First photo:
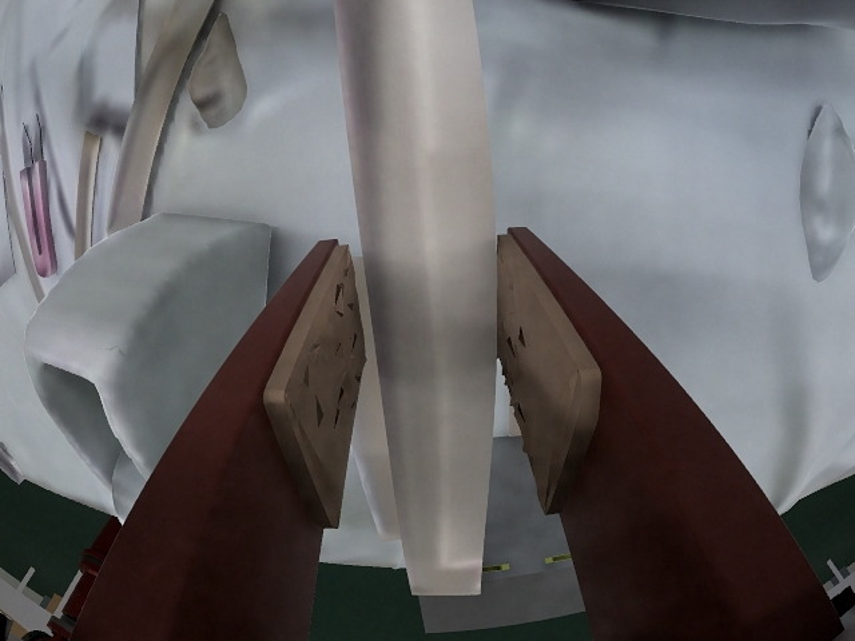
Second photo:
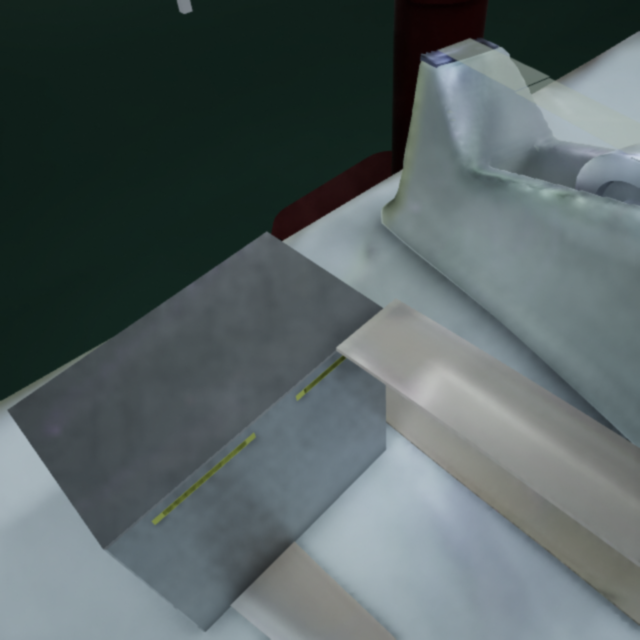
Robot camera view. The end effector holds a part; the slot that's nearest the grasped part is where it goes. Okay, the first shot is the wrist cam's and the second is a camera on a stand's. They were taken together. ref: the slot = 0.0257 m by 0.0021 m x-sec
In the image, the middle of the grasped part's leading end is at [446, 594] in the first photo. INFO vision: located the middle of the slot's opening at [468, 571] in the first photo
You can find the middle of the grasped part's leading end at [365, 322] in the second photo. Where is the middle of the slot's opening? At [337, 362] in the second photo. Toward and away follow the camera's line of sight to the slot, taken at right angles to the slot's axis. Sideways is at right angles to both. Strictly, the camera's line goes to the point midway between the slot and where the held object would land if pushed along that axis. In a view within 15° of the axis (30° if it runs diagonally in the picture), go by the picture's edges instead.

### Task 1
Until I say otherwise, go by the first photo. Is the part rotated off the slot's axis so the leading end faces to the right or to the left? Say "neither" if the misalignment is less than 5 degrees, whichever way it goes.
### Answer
neither
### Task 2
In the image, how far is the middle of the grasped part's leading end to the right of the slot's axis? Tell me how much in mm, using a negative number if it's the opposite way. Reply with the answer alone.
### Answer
-9
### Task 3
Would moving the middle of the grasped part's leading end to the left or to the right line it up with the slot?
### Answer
right
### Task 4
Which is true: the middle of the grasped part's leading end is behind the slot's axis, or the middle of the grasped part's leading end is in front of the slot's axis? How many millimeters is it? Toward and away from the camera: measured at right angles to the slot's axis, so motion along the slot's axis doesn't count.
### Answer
in front, 12 mm
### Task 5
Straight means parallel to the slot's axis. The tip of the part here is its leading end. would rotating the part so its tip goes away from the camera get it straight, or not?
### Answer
no
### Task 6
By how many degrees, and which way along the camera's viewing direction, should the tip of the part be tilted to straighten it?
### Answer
3° toward the camera
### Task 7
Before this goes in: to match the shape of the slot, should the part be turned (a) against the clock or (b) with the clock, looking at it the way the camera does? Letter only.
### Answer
a
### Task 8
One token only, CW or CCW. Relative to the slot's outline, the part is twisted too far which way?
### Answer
CW
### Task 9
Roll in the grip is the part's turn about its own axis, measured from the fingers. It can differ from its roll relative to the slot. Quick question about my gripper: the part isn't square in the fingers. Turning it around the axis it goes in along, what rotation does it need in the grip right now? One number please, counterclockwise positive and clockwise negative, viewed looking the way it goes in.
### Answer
6°
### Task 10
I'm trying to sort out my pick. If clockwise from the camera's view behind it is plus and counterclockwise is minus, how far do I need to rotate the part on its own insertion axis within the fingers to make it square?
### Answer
-6°
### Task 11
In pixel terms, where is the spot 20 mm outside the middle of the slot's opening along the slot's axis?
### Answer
[469, 543]
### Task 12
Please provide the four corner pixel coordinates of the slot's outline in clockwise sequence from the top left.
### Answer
[435, 571], [501, 565], [502, 569], [435, 576]
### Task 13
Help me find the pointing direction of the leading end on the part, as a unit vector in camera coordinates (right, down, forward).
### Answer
[0.07, 0.90, 0.43]
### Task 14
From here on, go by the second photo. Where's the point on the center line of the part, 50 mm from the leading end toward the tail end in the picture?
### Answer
[533, 429]
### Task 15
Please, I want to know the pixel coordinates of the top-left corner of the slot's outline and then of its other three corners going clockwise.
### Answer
[303, 389], [368, 333], [368, 338], [304, 393]
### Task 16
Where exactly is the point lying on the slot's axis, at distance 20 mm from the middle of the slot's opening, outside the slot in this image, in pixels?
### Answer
[391, 404]
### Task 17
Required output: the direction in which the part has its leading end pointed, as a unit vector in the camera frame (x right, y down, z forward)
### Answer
[-0.69, -0.47, 0.55]
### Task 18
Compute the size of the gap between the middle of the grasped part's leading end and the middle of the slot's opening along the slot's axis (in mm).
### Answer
2 mm
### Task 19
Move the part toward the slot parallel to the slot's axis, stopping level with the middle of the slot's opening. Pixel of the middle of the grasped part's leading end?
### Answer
[358, 317]
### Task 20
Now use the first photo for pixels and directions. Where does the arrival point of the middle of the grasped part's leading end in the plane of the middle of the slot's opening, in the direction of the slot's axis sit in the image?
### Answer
[446, 597]
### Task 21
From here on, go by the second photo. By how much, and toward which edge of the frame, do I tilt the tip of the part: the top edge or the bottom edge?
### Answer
2° toward the top edge
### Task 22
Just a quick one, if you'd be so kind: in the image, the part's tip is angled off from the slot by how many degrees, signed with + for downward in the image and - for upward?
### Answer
+2°
